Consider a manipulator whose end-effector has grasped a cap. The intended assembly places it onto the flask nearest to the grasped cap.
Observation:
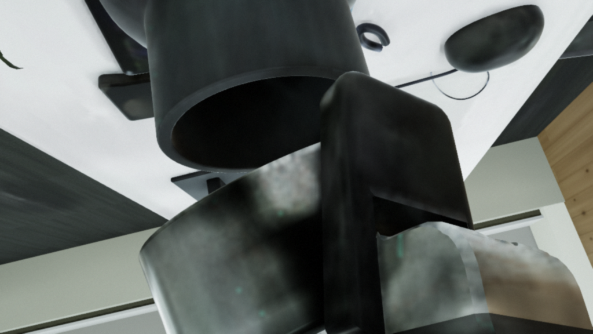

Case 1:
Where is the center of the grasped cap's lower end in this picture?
(277, 199)
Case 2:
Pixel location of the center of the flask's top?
(270, 131)
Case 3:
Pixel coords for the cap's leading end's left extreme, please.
(145, 261)
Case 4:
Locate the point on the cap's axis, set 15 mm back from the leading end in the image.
(310, 268)
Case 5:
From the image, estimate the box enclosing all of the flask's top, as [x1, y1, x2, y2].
[156, 66, 378, 173]
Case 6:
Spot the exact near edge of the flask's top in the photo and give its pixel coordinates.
(259, 70)
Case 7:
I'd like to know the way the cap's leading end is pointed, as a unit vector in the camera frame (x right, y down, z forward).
[-0.43, -0.87, 0.23]
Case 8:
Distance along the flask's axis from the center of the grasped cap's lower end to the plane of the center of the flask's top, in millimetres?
17 mm
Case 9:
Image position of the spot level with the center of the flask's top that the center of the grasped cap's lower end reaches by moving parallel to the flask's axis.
(262, 125)
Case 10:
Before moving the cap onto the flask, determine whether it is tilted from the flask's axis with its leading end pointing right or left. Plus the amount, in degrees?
14° left
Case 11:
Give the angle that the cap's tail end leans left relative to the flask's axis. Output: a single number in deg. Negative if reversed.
-14
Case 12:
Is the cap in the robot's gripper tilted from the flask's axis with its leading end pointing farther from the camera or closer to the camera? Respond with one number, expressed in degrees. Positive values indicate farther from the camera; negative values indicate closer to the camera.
-6
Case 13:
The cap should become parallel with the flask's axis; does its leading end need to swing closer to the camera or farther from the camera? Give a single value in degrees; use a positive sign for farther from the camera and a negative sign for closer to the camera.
6
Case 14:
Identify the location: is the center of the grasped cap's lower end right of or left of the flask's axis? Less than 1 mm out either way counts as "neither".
Left
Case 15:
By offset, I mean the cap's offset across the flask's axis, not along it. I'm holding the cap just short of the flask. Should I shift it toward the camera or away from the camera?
I should shift it away from the camera.
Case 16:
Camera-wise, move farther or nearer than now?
Farther
